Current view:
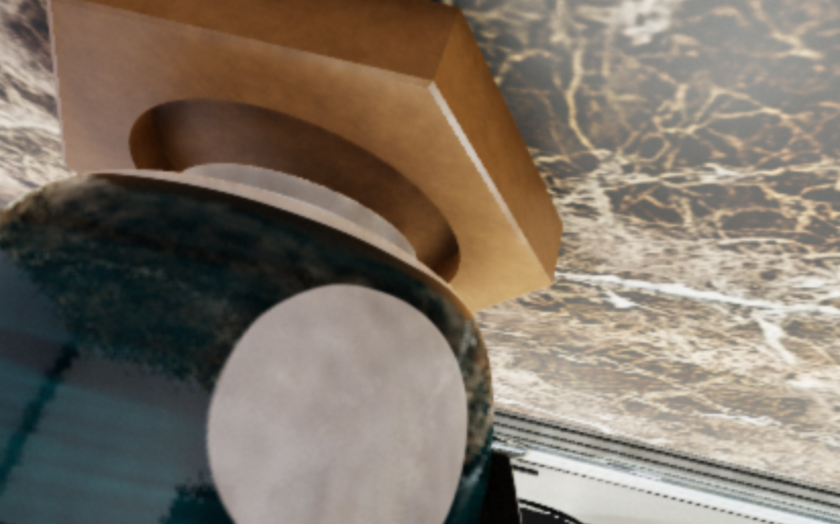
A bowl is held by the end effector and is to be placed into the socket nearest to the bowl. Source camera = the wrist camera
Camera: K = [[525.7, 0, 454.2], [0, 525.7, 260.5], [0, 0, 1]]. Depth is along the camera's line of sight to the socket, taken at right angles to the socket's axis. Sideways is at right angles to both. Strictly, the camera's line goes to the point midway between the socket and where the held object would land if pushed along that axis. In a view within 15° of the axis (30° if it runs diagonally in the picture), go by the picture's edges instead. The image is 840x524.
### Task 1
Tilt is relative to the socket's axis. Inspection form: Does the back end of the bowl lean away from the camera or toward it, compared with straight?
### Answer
The back end leans 5° away from the camera.
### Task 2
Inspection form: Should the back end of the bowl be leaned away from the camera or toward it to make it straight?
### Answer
The back end should be leaned 5° toward the camera.
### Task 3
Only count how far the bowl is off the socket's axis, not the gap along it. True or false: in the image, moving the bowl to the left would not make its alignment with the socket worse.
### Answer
True
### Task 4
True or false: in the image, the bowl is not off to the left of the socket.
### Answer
True
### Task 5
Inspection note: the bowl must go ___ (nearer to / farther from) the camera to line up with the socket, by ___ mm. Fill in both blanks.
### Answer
Farther from, 4.9 mm
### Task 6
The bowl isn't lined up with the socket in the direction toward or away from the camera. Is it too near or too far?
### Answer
Too near
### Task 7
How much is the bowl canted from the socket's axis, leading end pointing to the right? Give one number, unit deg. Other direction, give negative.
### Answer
-3
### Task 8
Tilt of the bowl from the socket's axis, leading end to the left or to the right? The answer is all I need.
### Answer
Left
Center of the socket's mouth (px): [301, 224]
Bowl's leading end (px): [301, 230]
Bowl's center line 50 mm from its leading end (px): [224, 438]
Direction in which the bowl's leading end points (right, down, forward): [0.22, -0.90, 0.37]
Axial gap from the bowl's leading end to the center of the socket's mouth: 3.9 mm
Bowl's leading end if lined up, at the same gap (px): [295, 236]
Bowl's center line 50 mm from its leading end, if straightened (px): [210, 434]
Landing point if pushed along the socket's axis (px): [307, 217]
